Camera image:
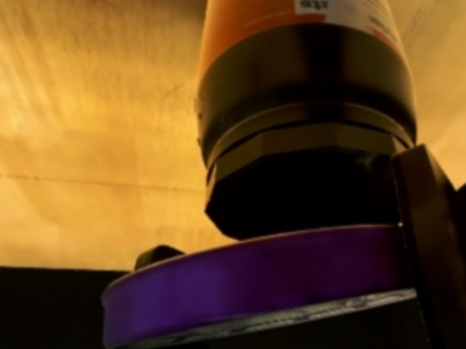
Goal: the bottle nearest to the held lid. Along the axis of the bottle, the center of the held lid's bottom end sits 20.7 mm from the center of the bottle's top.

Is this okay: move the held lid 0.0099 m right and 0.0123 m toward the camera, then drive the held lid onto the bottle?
Not yet. That move goes the wrong way. Tilt the held lid's tail end 6 deg left and 10 deg toward the camera, pivoting on its leading end. Move the held lid 0.0099 m right and 0.0123 m away from the camera. Then guide it straight on.
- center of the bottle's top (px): [315, 211]
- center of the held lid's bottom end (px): [279, 274]
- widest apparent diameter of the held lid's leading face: 338 px
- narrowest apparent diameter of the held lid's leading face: 58 px
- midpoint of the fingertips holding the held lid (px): [278, 199]
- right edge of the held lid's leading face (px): [427, 246]
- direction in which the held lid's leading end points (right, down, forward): [-0.18, -0.89, 0.42]
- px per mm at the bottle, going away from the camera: 1.7
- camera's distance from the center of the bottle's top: 10.0 cm
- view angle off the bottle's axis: 63 deg
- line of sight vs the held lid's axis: 81 deg
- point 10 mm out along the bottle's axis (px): [319, 245]
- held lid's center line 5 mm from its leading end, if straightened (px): [279, 298]
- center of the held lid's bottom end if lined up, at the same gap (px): [323, 287]
